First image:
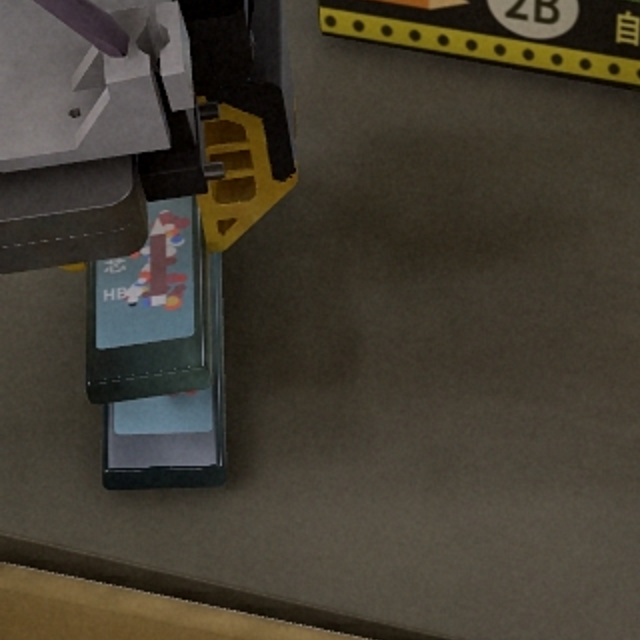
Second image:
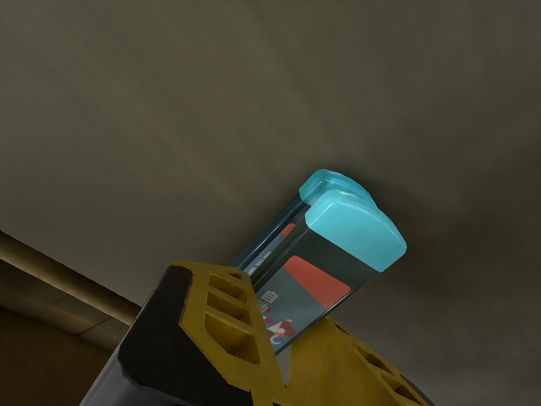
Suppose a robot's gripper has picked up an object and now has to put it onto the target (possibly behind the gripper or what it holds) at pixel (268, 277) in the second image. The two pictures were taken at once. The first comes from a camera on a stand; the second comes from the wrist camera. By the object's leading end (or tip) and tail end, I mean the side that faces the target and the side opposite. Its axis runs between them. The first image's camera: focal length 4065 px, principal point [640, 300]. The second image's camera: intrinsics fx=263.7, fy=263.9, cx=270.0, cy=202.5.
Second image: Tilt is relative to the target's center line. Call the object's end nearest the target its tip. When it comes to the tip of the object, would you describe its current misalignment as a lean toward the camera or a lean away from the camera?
Away
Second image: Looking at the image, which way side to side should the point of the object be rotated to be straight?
Left
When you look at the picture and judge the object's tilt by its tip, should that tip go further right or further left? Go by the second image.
The tip should go further left.
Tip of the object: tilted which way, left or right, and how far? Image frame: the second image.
4° to the right
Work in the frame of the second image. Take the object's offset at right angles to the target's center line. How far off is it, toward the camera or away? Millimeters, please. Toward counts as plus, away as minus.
+3.9 mm
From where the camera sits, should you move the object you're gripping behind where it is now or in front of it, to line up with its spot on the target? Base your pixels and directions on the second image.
Behind
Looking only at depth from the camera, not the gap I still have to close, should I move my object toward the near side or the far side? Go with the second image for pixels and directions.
Toward the far side.
